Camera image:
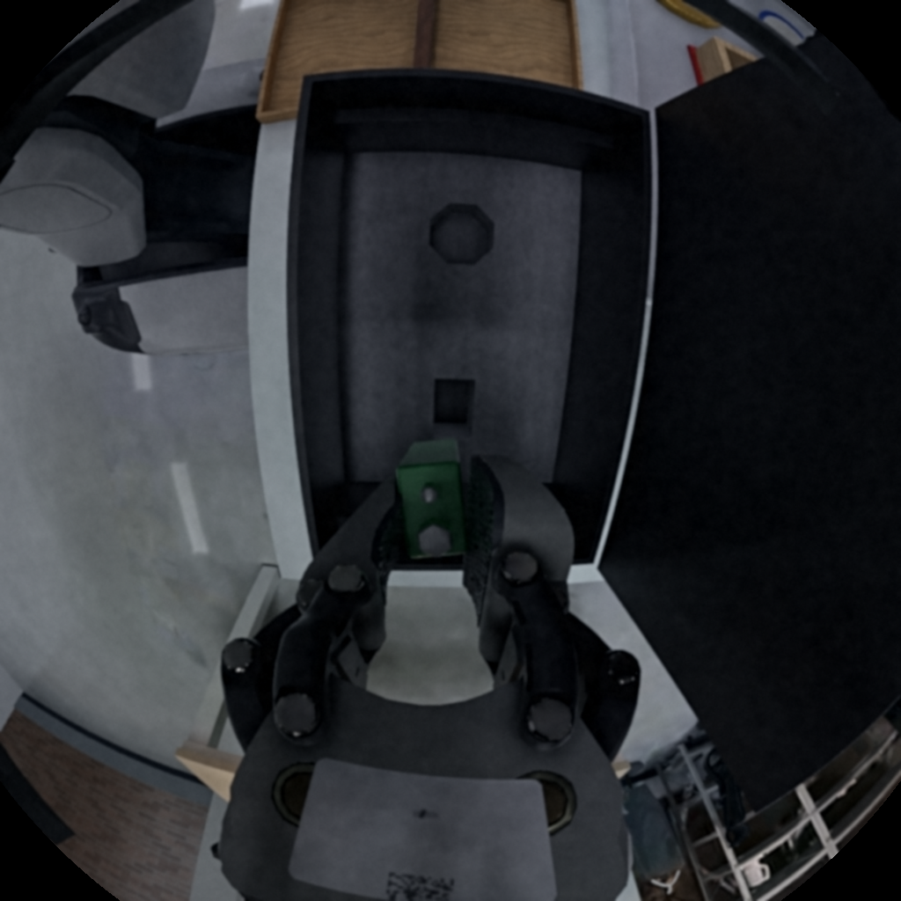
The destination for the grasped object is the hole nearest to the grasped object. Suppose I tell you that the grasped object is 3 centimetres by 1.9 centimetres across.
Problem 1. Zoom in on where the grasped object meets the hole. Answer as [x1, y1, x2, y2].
[290, 330, 590, 630]
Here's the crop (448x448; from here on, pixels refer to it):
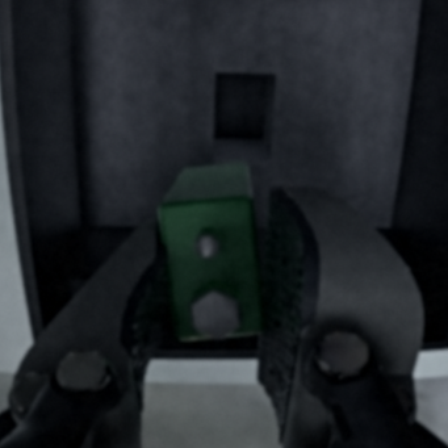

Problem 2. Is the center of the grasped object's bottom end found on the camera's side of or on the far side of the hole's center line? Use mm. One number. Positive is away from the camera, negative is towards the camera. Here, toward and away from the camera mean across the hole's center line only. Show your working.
Leading end at [219, 216], hole at [243, 117]
Gap along the axis ≈ 45.4 mm
Pushed straight in, it lands at [214, 160]
Its miss has a component of 37.6 px away from the camera
Scale that way ≈ 2.68 px/mm
Offset = 37.6 / 2.68 = 14.0 mm
Answer: 14.0

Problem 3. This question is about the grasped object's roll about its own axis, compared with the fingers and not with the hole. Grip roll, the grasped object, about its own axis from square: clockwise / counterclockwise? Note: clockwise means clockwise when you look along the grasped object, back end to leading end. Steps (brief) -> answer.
Across its leading end, its midline runs from [186, 219] to [252, 213]
Square in the fingers, that would run from [186, 216] to [252, 217]
So it's rolled about 7° counterclockwise
Answer: Counterclockwise

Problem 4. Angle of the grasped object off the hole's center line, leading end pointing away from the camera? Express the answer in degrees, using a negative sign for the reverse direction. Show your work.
Leading end at [219, 216]
50 mm back along its center line: [212, 272]
If it were straight, that would be at [228, 321]
The difference has a component of 47.4 px towards the camera
At about 4.01 px/mm, that's 47.4 / 4.01 = 11.8 mm
Its back end leans asin(11.8 / 50) = 14° that way, so its leading end points away from the camera
Answer: 14

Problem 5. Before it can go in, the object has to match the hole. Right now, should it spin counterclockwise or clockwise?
clockwise

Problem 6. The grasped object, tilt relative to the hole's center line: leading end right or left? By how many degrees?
1 degree right
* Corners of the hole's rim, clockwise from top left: [214, 71], [276, 73], [271, 161], [212, 160]
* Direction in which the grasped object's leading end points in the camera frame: [-0.01, -0.16, 0.99]
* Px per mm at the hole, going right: 2.9
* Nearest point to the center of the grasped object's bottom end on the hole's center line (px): [256, 164]
